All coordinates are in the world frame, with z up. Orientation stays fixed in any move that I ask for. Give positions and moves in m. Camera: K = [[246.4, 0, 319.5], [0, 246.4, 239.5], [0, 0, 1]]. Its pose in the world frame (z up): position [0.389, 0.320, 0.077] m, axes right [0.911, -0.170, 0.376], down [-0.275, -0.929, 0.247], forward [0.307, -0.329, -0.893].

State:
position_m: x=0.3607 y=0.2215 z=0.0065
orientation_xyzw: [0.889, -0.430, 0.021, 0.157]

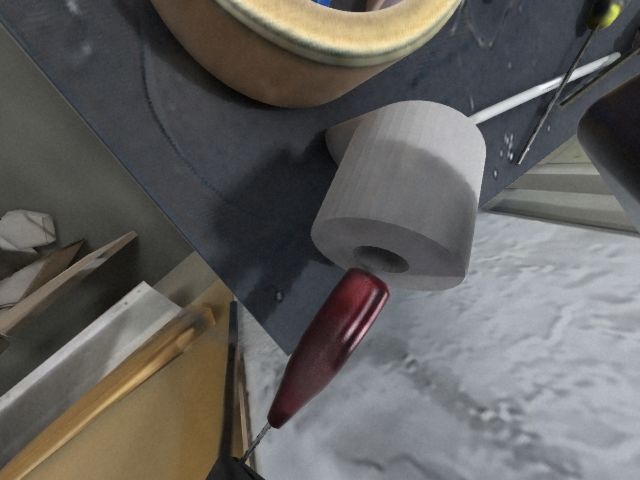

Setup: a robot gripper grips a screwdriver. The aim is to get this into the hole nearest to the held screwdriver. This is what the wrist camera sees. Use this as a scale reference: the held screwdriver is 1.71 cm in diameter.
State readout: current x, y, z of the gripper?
x=0.3607 y=0.2215 z=0.0065
